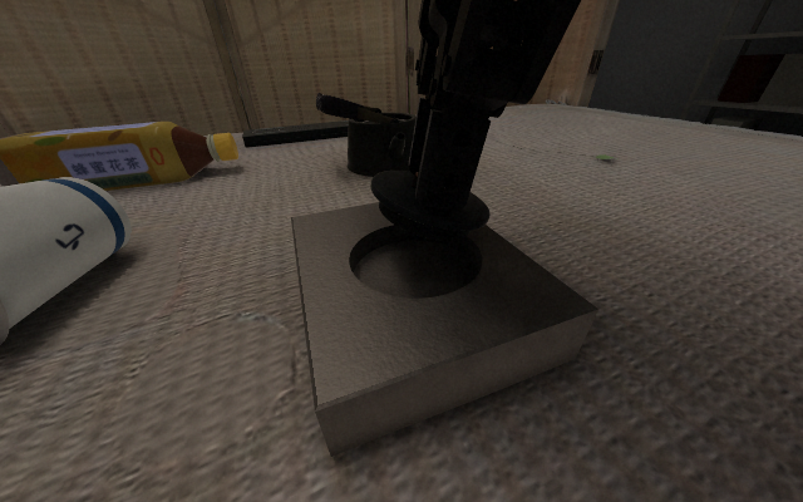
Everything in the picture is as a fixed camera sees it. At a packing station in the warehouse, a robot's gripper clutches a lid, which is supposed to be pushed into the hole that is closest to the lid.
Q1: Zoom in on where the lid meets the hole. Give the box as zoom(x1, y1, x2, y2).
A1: zoom(300, 140, 570, 410)
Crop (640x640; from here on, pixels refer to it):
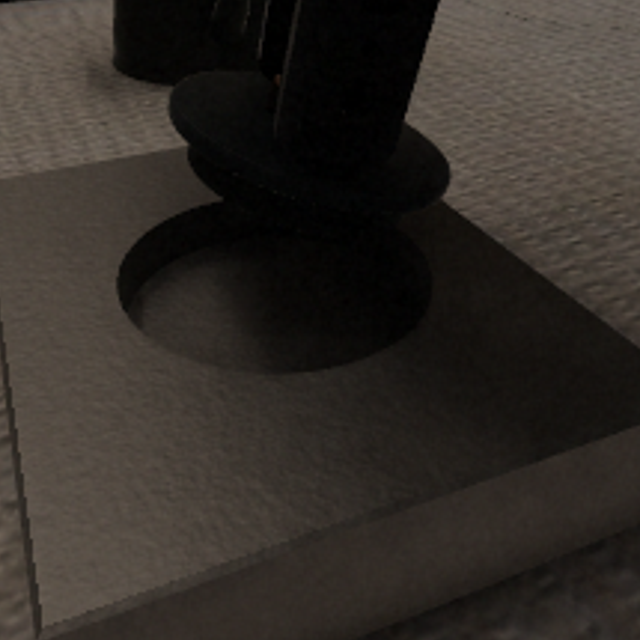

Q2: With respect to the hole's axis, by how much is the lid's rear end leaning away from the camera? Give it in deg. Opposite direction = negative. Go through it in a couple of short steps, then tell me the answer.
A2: Lower end at [296, 178]
10 mm back along its center line: [309, 136]
If it were straight, that would be at [296, 135]
The difference has a component of 0.7 px further from the camera
At about 1.87 px/mm, that's 0.7 / 1.87 = 0.4 mm
Its rear end leans asin(0.4 / 10) = 2° that way, so its lower end points nearer to the camera
Answer: 2

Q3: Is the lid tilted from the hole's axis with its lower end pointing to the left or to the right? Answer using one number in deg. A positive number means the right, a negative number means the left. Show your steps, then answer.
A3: Lower end at [296, 178]
10 mm back along its center line: [309, 136]
If it were straight, that would be at [296, 135]
The difference has a component of 12.9 px to the right
At about 4.74 px/mm, that's 12.9 / 4.74 = 2.7 mm
Its rear end leans asin(2.7 / 10) = 16° that way, so its lower end points to the left
Answer: -16

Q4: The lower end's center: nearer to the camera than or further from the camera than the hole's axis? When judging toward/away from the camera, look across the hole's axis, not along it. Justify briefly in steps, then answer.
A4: Lower end at [296, 178], hole at [273, 267]
Gap along the axis ≈ 10.1 mm
Pushed straight in, it lands at [295, 218]
Its miss has a component of 49.6 px further from the camera
Scale that way ≈ 2.43 px/mm
Offset = 49.6 / 2.43 = 20.4 mm
Answer: Further

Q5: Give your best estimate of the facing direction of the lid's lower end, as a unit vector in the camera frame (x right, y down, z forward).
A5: [-0.25, 0.82, 0.51]

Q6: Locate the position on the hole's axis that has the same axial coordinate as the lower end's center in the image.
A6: [273, 224]
